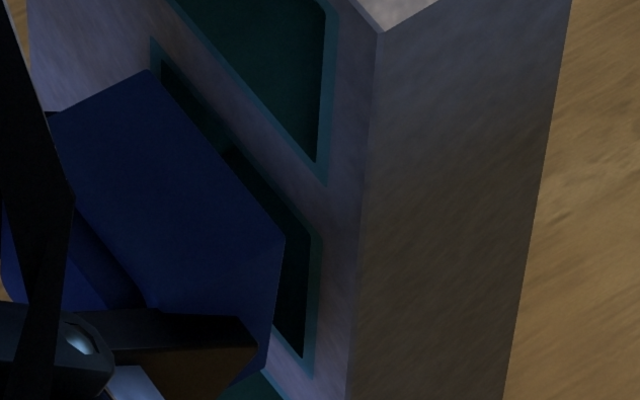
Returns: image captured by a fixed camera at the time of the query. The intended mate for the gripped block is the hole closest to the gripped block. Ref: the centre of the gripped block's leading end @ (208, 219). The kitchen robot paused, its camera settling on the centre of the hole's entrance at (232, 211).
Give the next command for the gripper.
Tilt the gripped block's tail end 3.0 degrees down in the image and 3.8 degrees away from the camera, pivoting on its leading end. Move the gripped block 0.8 mm down in the image and 1.4 mm away from the camera. Then guide it straight in.

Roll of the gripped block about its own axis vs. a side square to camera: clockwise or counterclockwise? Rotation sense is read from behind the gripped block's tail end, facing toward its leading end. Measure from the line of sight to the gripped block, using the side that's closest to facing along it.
Counterclockwise

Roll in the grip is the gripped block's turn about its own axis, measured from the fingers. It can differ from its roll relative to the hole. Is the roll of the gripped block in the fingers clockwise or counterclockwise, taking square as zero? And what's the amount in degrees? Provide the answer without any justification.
2.5 degrees counterclockwise
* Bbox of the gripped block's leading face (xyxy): [135, 65, 288, 368]
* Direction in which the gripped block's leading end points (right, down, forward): [0.79, -0.43, 0.43]
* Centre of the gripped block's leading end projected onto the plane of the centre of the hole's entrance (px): (232, 204)
